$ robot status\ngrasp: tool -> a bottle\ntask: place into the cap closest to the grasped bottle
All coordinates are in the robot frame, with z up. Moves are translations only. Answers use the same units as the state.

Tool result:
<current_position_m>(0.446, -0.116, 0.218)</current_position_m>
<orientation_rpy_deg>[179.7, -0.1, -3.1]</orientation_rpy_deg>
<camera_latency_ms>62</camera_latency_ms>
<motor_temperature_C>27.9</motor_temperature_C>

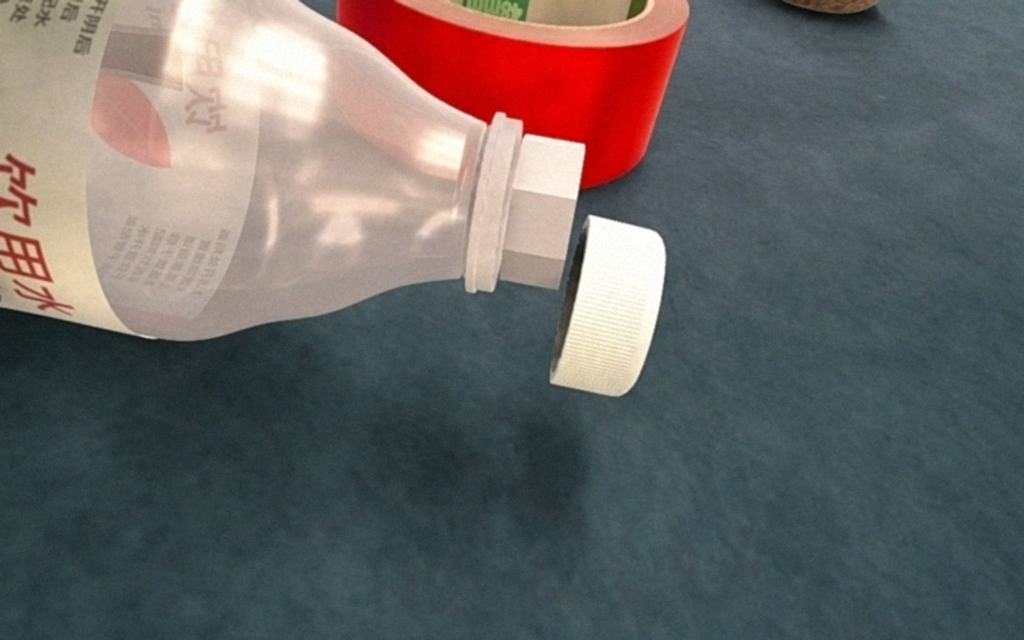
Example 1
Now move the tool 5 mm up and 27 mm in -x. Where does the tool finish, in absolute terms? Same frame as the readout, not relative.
(0.419, -0.116, 0.223)
